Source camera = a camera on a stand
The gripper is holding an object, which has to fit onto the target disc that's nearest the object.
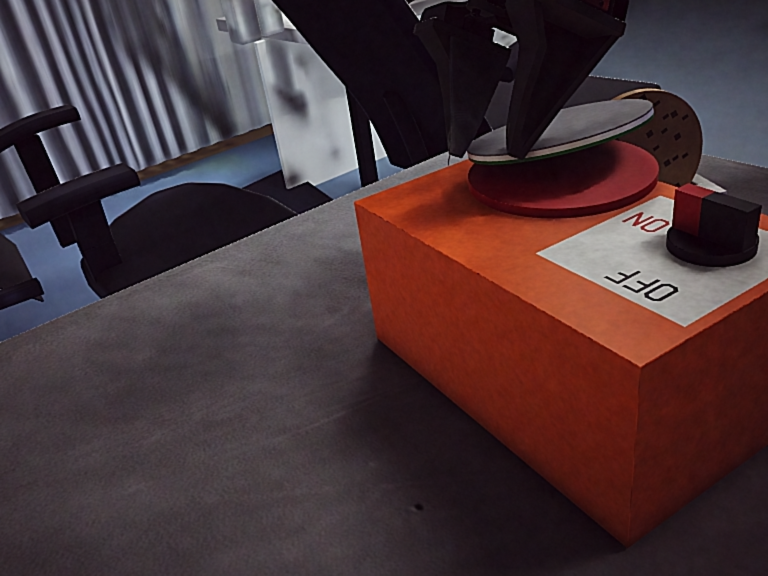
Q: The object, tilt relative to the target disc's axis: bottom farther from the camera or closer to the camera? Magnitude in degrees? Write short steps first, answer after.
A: Bottom at [557, 135]
10 mm back along its center line: [554, 119]
If it were straight, that would be at [557, 119]
The difference has a component of 0.8 px farther from the camera
At about 0.54 px/mm, that's 0.8 / 0.54 = 1.5 mm
Its upper end leans asin(1.5 / 10) = 9° that way, so its bottom points closer to the camera
So: 9° closer

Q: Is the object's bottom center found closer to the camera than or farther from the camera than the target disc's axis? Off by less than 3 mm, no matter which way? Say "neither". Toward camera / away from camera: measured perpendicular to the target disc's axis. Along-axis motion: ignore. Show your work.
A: Bottom at [557, 135], target disc at [560, 168]
Gap along the axis ≈ 15.5 mm
Pushed straight on, it lands at [557, 158]
Its miss has a component of 9.7 px farther from the camera
Scale that way ≈ 0.62 px/mm
Offset = 9.7 / 0.62 = 15.6 mm
So: farther

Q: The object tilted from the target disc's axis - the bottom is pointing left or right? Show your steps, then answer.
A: Bottom at [557, 135]
10 mm back along its center line: [554, 119]
If it were straight, that would be at [557, 119]
The difference has a component of 3.0 px left
At about 1.69 px/mm, that's 3.0 / 1.69 = 1.8 mm
Its upper end leans asin(1.8 / 10) = 10° that way, so its bottom points right
So: right
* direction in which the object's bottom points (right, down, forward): [0.27, 0.90, 0.33]
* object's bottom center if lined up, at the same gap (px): [560, 144]
